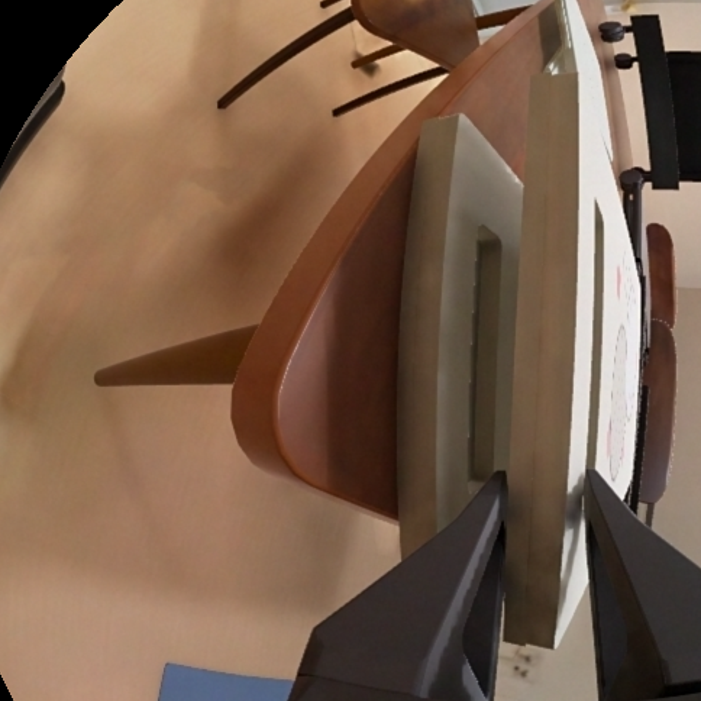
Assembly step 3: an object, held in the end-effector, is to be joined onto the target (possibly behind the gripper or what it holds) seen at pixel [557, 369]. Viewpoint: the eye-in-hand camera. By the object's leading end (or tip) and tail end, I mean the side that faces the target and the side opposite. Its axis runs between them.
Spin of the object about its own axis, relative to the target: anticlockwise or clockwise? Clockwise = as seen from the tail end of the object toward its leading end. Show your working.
Across its leading end, its midline runs from [588, 517] to [601, 230]
Matched to the target, that would run from [589, 516] to [600, 228]
So it's rolled about 2° clockwise
Answer: Clockwise
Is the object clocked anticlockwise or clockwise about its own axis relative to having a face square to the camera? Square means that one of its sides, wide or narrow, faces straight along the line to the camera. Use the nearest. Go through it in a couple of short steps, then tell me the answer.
Across its leading end, its midline runs from [588, 517] to [601, 230]
Square to the camera, that would run from [590, 514] to [599, 226]
So it's rolled about 4° clockwise
Answer: Clockwise
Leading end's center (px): [598, 371]
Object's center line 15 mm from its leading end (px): [623, 372]
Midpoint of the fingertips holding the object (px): [546, 484]
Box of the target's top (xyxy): [441, 107, 597, 614]
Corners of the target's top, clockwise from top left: [460, 107], [597, 284], [589, 467], [441, 614]
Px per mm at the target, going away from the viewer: 0.4
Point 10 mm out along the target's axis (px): [573, 369]
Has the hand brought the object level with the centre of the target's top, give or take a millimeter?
No
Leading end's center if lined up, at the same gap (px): [600, 370]
